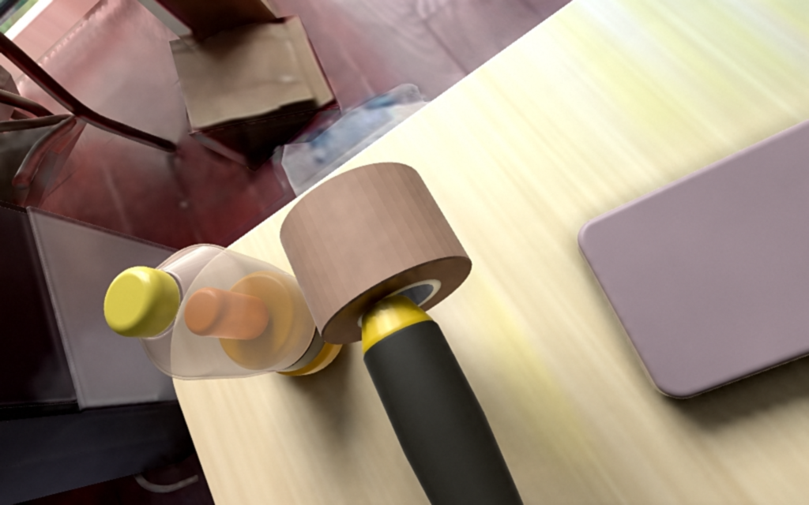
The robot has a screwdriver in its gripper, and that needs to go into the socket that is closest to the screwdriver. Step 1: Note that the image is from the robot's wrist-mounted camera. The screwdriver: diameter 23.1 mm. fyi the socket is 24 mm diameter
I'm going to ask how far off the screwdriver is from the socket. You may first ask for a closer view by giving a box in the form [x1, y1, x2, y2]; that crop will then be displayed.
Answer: [170, 135, 540, 505]
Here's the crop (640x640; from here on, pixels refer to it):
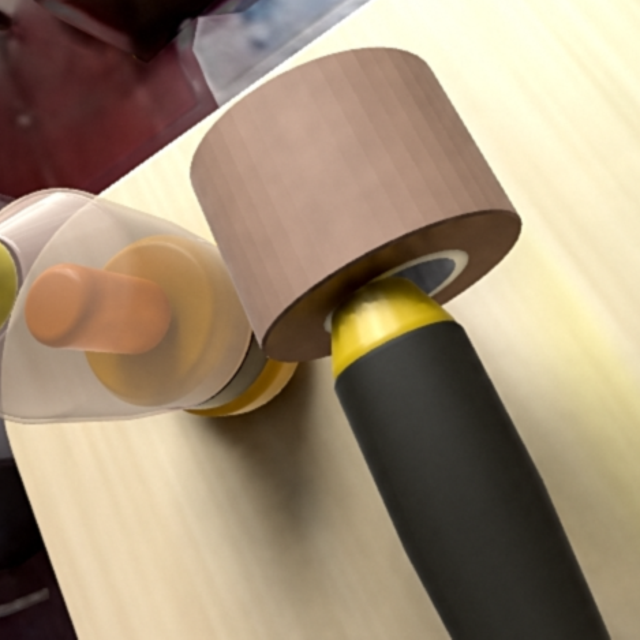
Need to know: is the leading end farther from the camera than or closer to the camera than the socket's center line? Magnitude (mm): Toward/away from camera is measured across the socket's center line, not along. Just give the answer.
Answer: closer, 12.5 mm
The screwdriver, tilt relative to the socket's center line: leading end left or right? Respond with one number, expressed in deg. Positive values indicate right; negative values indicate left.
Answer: +1
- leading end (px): (366, 290)
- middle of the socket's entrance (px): (397, 293)
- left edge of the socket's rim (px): (338, 323)
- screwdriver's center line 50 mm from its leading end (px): (509, 588)
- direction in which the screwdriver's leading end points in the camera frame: [-0.43, -0.82, 0.36]
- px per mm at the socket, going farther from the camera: 1.5
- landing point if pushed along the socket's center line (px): (365, 287)
